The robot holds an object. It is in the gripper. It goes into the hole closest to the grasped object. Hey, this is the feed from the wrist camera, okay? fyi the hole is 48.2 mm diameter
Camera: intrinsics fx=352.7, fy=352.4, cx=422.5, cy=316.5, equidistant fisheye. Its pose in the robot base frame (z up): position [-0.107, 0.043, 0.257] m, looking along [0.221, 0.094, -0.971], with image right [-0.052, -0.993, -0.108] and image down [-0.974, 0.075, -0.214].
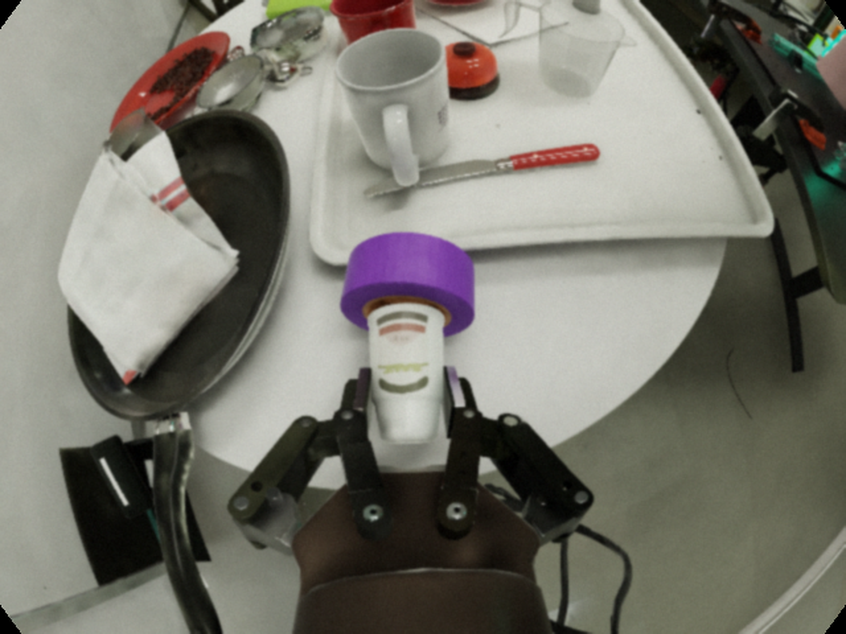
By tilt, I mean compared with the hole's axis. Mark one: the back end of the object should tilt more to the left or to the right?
left

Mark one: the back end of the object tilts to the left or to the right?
right

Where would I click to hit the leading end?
[405, 319]

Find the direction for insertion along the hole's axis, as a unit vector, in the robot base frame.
[0.97, -0.09, -0.21]

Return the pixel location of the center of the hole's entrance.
[406, 316]

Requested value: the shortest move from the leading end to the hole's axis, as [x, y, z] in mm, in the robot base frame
[-1.0, 0.7, -4.8]

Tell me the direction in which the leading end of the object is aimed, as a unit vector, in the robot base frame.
[0.98, 0.00, -0.19]

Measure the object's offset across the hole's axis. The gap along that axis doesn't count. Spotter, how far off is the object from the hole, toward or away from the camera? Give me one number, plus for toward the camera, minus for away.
+5 mm

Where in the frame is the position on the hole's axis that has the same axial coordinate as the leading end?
[406, 322]

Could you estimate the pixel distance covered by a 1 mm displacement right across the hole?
1.7

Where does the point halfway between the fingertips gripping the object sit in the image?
[406, 376]

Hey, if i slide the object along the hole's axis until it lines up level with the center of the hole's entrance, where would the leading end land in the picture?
[406, 312]

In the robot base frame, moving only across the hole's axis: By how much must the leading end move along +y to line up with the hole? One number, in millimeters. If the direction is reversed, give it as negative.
1

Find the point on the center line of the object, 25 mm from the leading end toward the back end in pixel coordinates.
[406, 360]

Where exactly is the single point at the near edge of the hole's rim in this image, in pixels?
[408, 298]

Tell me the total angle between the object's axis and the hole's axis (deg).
6
